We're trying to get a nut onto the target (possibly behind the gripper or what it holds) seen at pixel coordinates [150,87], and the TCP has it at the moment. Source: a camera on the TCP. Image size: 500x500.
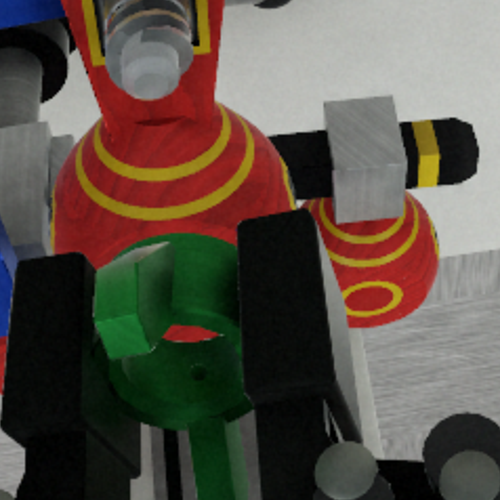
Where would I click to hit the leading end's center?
(185, 294)
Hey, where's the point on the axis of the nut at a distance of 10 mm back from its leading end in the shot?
(181, 367)
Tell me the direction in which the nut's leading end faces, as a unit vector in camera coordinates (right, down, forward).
[-0.06, -0.74, 0.67]
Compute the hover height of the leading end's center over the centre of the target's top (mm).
29.0
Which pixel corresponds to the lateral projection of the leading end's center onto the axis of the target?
(158, 282)
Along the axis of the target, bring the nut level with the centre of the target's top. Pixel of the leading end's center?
(173, 101)
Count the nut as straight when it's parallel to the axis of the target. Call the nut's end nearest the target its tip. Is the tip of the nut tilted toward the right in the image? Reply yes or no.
yes
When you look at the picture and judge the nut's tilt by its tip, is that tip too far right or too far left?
The tip is too far right.
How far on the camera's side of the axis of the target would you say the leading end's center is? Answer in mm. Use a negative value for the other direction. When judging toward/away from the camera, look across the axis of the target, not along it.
-2.4
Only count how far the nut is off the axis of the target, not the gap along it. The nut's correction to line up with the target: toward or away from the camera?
Toward
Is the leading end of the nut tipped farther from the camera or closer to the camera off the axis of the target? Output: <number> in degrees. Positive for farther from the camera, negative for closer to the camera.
9
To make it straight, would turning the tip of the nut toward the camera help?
Yes
